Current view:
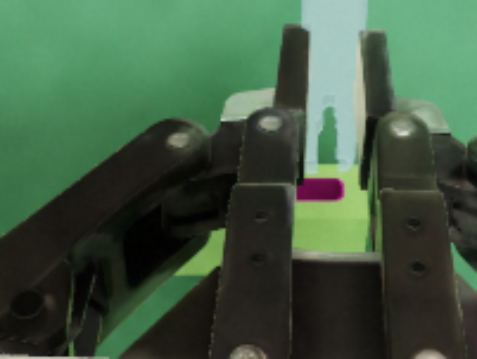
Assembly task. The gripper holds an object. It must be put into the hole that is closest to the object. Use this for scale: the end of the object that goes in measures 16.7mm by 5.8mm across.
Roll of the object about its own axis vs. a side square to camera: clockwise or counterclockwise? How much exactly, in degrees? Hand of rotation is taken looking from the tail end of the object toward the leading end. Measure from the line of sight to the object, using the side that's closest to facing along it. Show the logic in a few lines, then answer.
Across its leading end, its midline runs from (299, 166) to (353, 163)
Square to the camera, that would run from (299, 163) to (353, 166)
So it's rolled about 9° counterclockwise
Final answer: Counterclockwise, 9°
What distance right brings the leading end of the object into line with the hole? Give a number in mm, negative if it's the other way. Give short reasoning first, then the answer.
Leading end at (326, 164), hole at (312, 189)
Gap along the axis ≈ 11.1 mm
Pushed straight in, it lands at (325, 185)
Its miss has a component of 13.0 px right
Scale that way ≈ 3.28 px/mm
Offset = 13.0 / 3.28 = 4.0 mm
Final answer: -4.0
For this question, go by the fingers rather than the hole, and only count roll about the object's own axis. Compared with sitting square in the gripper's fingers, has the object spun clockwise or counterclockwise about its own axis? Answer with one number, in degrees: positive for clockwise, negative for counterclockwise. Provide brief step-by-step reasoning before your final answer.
Across its leading end, its midline runs from (299, 166) to (353, 163)
Square in the fingers, that would run from (299, 164) to (353, 165)
So it's rolled about 7° counterclockwise
Final answer: -7
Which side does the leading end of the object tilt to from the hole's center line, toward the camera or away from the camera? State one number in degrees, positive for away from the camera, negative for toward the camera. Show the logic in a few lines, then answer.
If it were straight, the object would be seen about 32° from end-on
It's seen about 41° from end-on
Its tail end leans 41 - 32 = 9° away from the camera, so its leading end points toward the camera
Final answer: -9
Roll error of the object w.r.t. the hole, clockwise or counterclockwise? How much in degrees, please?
Counterclockwise, 5°
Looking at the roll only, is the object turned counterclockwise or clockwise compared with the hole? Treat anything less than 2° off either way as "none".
Counterclockwise
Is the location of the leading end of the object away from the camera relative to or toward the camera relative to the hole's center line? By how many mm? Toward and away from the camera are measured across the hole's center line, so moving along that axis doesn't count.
Away, 1.7 mm
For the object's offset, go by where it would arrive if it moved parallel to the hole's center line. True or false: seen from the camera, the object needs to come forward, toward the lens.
True
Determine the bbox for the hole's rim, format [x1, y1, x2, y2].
[282, 178, 341, 200]
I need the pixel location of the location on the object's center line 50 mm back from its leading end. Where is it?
(333, 33)
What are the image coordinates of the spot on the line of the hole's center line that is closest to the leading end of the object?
(312, 169)
